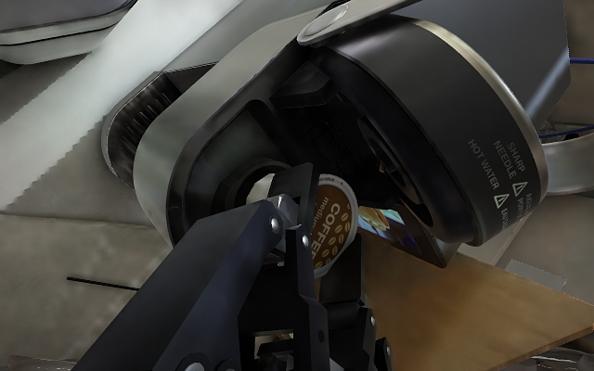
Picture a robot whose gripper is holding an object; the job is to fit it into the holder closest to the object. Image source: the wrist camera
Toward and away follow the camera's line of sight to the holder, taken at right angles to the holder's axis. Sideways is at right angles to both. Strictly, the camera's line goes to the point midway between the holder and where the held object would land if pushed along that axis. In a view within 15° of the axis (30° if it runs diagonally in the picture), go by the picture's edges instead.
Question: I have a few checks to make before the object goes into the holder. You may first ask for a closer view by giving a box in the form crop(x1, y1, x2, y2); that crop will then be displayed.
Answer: crop(210, 140, 340, 270)
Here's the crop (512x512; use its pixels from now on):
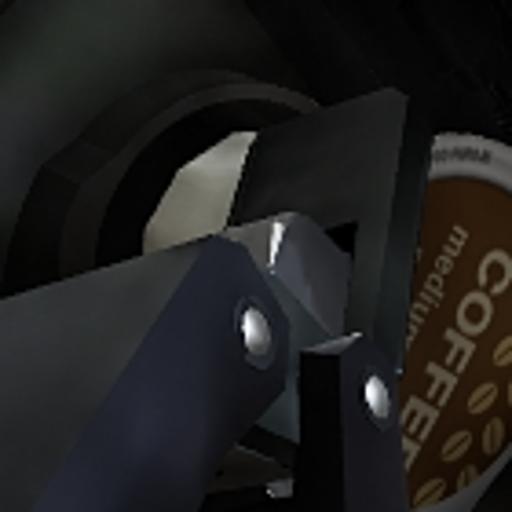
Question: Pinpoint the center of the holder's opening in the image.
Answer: (235, 250)
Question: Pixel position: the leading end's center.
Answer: (249, 253)
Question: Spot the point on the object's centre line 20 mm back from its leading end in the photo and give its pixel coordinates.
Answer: (323, 291)
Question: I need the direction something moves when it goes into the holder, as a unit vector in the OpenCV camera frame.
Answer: [-0.56, -0.22, 0.80]
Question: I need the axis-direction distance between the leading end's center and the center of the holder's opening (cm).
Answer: 0.4
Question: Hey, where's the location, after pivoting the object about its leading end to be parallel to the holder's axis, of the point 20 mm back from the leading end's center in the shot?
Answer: (324, 292)
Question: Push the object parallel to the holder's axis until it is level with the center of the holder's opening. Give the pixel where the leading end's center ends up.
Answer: (236, 246)
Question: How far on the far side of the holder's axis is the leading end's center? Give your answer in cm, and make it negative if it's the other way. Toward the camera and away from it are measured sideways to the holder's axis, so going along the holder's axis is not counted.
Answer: 0.0
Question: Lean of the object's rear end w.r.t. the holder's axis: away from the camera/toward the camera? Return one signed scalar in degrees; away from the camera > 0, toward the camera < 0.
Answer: -0.9
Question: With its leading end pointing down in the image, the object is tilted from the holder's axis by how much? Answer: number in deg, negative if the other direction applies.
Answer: 0.2
